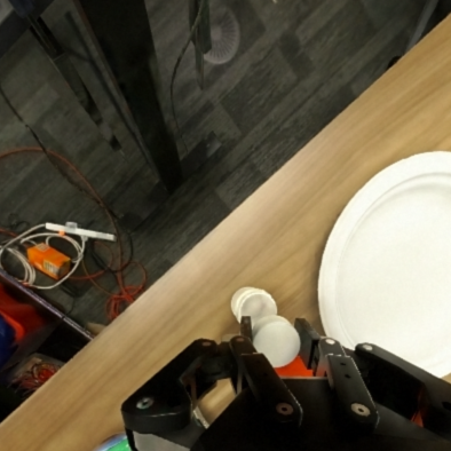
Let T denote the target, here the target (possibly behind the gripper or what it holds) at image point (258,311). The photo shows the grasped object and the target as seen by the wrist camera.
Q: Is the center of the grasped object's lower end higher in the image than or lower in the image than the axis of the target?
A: Lower

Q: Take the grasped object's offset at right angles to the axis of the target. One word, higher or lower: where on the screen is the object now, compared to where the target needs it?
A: lower

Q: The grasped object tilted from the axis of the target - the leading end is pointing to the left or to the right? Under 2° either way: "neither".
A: Right

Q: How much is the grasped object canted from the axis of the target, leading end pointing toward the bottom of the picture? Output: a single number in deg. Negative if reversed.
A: -3
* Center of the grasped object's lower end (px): (272, 336)
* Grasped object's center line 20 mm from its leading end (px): (276, 346)
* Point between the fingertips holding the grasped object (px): (271, 328)
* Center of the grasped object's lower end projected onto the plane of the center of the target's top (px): (268, 333)
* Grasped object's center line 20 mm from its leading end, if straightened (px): (280, 344)
